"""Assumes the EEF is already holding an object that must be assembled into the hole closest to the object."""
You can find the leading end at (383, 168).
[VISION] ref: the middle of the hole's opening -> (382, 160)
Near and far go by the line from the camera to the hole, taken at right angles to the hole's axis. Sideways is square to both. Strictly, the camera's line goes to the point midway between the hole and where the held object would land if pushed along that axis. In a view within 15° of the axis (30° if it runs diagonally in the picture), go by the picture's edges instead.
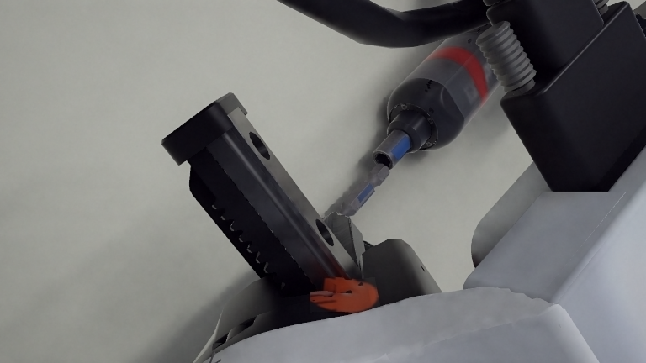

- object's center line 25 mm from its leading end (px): (349, 208)
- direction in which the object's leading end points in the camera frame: [0.60, -0.61, 0.52]
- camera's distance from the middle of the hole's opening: 20.3 cm
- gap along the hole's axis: 1.5 mm
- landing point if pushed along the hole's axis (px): (385, 166)

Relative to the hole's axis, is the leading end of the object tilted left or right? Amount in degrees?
0°

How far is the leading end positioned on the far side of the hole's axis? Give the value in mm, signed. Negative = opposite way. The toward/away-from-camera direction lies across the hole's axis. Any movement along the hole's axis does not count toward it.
1.6

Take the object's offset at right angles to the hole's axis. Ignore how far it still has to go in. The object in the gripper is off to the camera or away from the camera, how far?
Away from the camera, 1.6 mm.
